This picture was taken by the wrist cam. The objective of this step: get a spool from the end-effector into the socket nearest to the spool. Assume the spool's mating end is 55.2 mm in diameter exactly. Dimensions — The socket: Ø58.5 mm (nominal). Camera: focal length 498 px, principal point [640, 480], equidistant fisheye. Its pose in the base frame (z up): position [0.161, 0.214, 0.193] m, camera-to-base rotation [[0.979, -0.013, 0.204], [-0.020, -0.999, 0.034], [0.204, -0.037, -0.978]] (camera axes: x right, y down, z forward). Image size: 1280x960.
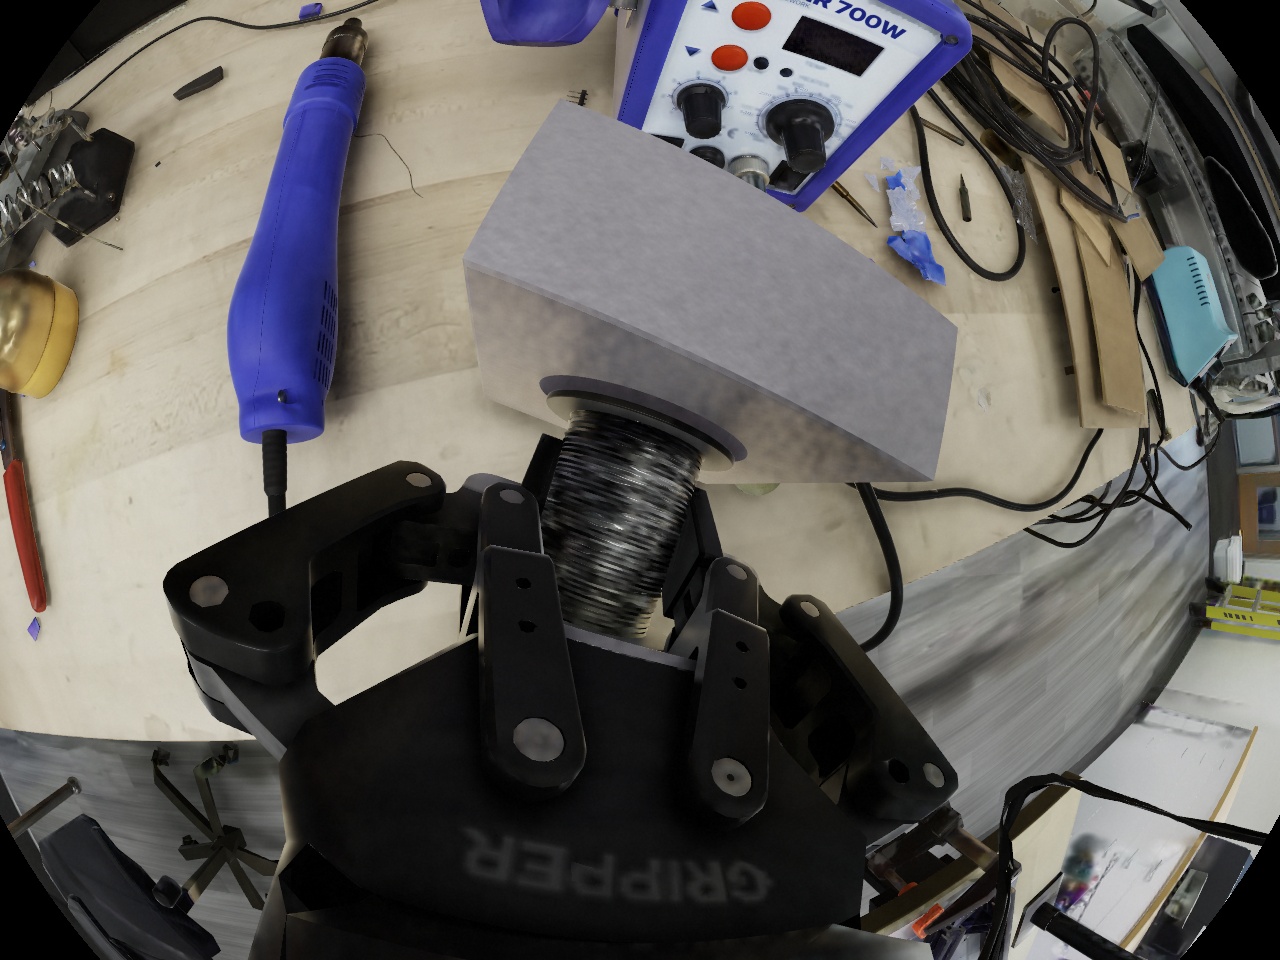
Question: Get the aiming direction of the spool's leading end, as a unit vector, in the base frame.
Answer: [0.36, 0.93, -0.01]
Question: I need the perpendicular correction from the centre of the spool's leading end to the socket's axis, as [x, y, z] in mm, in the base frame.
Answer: [-1.2, 0.4, 6.2]
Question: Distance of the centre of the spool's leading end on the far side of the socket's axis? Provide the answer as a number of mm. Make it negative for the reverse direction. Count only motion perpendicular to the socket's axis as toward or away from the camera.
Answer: 6.3
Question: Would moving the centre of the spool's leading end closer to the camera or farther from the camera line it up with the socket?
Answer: closer
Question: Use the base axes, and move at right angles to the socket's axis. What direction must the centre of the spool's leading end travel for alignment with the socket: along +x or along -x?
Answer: -x
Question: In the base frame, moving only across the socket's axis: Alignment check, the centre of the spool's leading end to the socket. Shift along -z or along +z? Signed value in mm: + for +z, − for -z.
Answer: 6.2
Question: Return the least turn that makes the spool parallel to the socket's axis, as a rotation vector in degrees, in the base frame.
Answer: [0, 0, 0]
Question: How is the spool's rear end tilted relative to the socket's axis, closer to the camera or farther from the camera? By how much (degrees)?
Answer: 0°
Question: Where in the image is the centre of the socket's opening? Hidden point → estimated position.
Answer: [642, 422]
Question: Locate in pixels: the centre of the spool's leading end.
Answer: [640, 430]
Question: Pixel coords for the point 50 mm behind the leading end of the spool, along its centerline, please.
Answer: [580, 600]
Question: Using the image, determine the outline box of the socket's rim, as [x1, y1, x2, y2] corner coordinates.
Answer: [540, 375, 747, 461]
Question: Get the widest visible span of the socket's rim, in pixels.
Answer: 220 px
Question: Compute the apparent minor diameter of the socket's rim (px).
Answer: 48 px
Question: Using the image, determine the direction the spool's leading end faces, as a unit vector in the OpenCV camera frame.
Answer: [0.33, -0.94, 0.11]
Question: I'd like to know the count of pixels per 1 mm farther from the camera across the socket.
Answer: 0.8
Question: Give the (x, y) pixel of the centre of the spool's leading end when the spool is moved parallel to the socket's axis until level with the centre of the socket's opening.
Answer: [641, 427]
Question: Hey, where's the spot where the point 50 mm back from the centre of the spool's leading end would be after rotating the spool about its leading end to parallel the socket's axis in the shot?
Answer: [580, 600]
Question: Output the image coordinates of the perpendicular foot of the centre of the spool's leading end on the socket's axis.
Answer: [641, 425]
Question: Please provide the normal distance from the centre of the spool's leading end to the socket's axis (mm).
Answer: 6.3 mm
